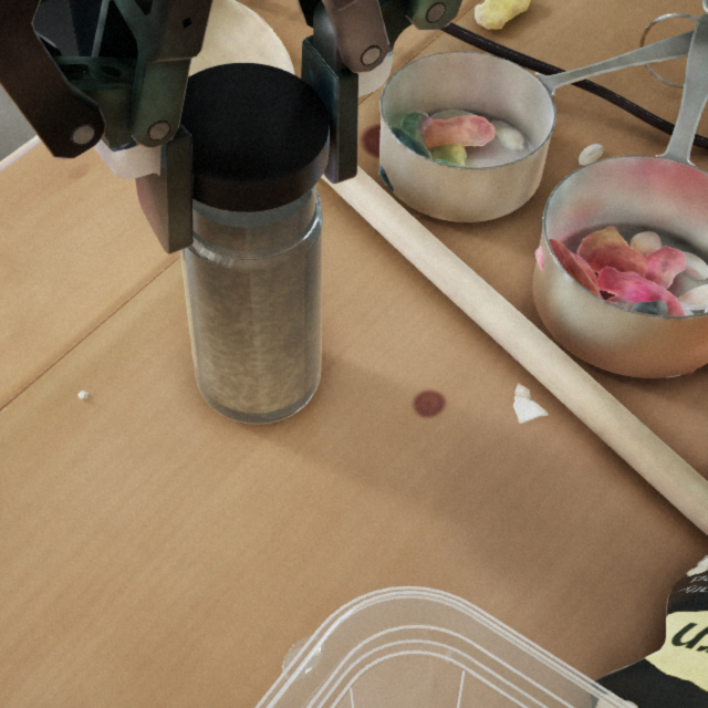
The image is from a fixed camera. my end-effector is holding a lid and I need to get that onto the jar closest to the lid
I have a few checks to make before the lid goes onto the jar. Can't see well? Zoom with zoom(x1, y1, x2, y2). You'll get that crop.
zoom(120, 10, 400, 290)
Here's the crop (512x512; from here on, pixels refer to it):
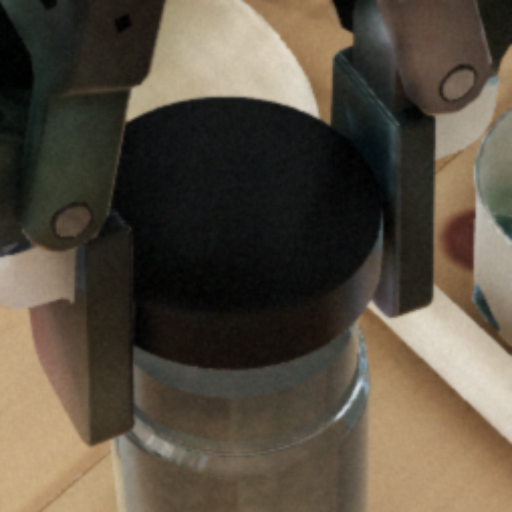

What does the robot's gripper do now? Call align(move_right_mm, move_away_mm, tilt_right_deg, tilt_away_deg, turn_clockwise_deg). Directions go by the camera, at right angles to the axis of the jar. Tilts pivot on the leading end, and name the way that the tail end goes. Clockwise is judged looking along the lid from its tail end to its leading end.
align(0.4, -2.4, -2, 3, 0)
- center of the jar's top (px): (234, 307)
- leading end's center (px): (229, 256)
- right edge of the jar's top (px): (358, 302)
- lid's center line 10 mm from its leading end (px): (228, 205)
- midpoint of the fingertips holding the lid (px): (233, 339)
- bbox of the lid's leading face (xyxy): [75, 149, 380, 371]
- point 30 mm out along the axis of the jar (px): (226, 145)
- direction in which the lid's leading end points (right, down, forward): [-0.06, 0.57, 0.82]
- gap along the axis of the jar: 7.8 mm
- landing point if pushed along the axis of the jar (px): (231, 296)
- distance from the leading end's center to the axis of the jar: 2.4 mm
